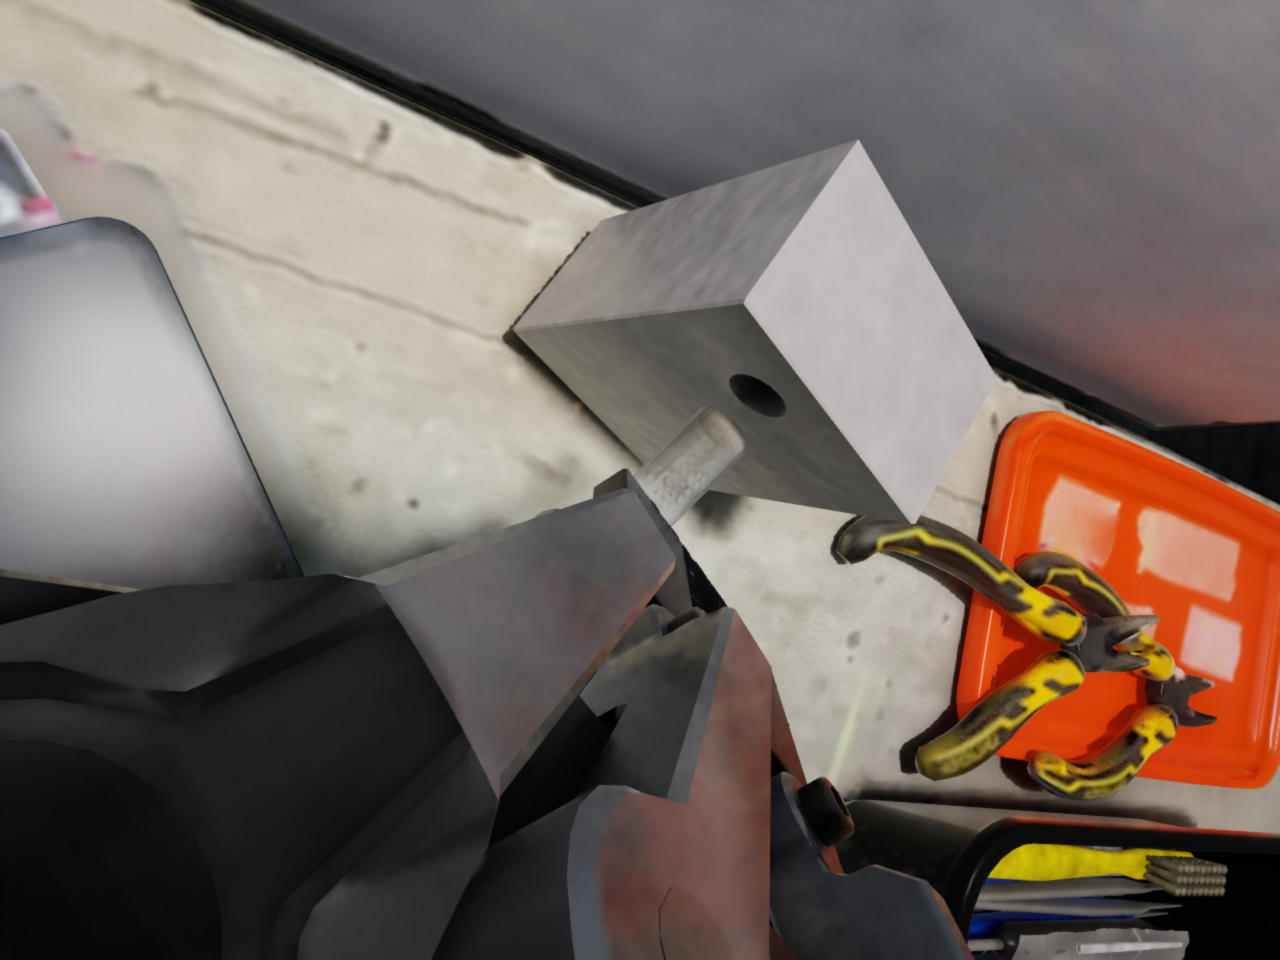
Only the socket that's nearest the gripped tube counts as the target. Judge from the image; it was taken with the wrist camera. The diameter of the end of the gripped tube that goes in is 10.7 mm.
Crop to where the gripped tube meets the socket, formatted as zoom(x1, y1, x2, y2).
zoom(610, 340, 840, 570)
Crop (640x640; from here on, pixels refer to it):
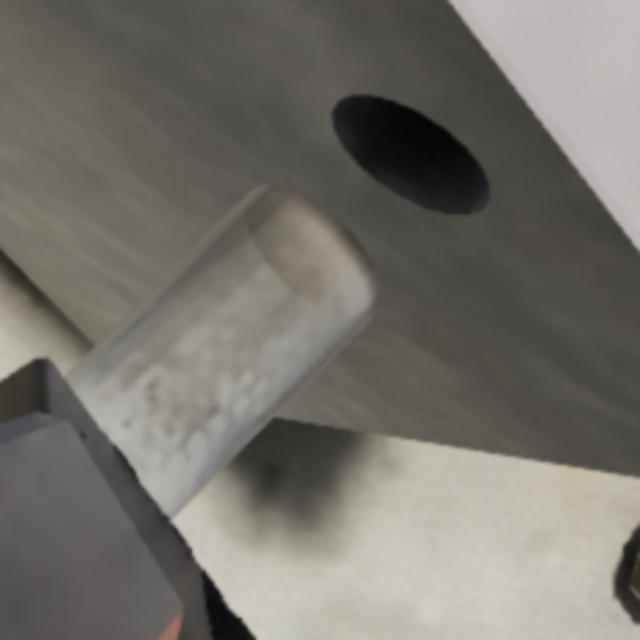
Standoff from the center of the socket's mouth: 9.4 mm
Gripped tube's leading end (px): (312, 253)
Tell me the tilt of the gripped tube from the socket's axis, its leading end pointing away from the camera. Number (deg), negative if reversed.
6
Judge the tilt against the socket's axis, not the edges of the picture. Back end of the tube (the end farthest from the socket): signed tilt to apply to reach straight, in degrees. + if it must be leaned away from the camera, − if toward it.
6°
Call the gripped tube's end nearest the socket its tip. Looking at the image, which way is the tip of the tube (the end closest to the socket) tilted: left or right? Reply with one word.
right
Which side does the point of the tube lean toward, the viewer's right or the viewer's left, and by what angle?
The viewer's right, 10°
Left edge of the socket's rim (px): (334, 106)
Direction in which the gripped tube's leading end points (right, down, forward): [0.66, -0.65, 0.38]
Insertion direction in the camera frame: [0.55, -0.78, 0.29]
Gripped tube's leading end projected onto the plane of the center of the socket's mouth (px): (389, 139)
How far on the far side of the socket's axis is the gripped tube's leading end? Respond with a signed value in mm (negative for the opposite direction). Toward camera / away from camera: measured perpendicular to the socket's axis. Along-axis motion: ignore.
-0.4
